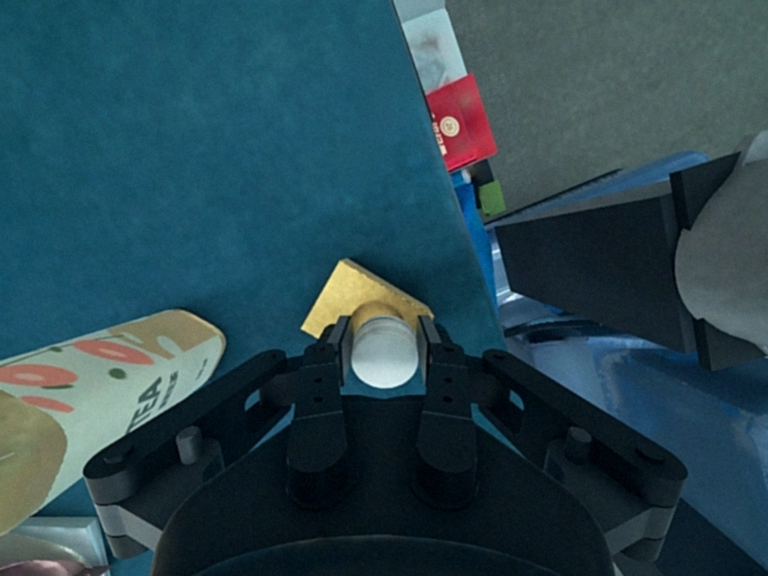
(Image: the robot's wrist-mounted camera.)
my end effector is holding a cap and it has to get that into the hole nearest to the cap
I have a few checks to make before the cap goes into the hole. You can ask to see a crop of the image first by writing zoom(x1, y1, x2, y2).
zoom(340, 250, 480, 390)
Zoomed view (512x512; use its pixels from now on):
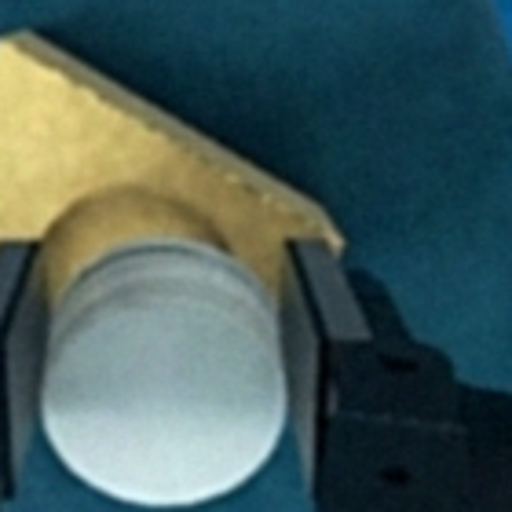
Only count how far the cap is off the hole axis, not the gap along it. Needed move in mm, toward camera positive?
-2.0 mm
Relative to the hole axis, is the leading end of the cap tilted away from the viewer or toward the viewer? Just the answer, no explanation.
Toward
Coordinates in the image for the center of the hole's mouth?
[132, 285]
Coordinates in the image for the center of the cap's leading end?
[164, 340]
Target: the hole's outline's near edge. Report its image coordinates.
[139, 183]
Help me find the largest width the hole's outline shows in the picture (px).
207 px
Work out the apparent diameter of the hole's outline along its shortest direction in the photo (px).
198 px
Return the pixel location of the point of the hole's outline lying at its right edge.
[236, 292]
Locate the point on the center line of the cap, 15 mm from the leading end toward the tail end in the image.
[163, 394]
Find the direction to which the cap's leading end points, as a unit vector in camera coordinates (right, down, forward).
[0.00, -0.36, 0.93]
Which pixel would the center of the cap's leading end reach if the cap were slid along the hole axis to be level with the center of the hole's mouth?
[165, 277]
